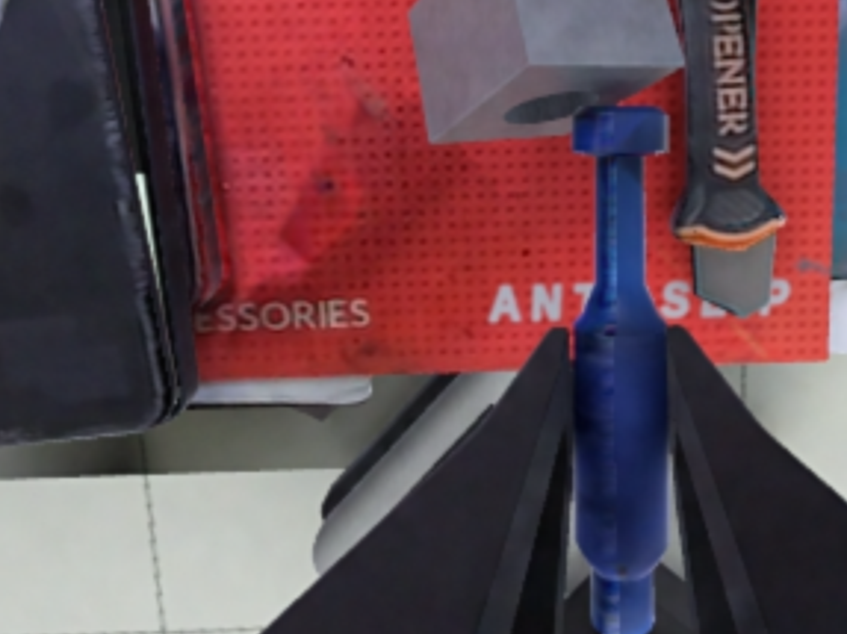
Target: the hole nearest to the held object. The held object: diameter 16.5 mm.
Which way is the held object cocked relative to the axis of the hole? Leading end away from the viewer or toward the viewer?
Toward

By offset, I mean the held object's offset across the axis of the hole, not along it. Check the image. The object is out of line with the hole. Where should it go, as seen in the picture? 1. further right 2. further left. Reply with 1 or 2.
2

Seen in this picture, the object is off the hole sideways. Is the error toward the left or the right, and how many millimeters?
Toward the right, 11.7 mm

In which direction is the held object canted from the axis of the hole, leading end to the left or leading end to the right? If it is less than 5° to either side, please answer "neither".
Right

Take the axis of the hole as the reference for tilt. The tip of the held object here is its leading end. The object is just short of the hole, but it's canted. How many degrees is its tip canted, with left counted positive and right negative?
-13.1°

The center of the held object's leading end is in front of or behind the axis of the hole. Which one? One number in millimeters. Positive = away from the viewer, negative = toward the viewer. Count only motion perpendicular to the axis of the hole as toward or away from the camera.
-1.9
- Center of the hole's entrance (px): [551, 108]
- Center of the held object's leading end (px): [619, 107]
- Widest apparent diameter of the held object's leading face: 95 px
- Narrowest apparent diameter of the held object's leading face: 7 px
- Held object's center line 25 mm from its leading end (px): [620, 254]
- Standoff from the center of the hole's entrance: 3.2 mm
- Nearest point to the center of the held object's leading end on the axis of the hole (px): [554, 125]
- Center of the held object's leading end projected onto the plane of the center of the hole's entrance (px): [614, 90]
